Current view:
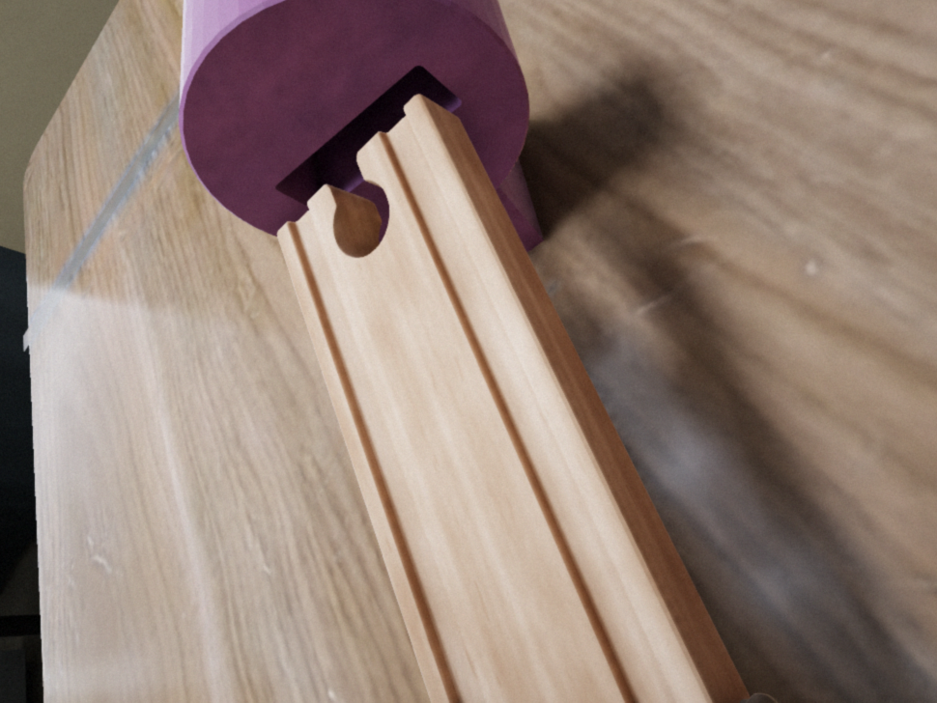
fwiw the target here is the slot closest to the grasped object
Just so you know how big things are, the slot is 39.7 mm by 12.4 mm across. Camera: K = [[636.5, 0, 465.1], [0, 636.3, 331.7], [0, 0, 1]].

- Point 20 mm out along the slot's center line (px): (377, 229)
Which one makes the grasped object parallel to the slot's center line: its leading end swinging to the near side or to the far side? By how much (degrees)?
5 deg to the far side
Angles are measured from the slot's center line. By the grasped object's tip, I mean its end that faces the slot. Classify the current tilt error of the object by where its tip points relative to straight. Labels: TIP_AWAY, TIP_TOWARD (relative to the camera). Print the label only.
TIP_TOWARD
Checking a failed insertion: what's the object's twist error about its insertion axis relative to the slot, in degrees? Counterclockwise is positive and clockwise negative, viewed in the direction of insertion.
2°
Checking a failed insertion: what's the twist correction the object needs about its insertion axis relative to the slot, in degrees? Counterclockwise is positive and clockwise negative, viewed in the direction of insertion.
-2°
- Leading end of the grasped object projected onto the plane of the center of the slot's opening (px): (357, 135)
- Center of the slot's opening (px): (364, 147)
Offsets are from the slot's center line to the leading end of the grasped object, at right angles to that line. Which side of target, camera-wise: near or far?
Near.
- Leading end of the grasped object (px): (363, 175)
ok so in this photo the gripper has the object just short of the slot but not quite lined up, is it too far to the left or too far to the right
too far to the left
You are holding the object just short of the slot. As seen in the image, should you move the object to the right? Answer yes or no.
Yes
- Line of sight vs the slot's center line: 44 deg
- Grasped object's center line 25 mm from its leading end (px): (410, 291)
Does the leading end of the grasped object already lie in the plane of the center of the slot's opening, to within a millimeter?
No
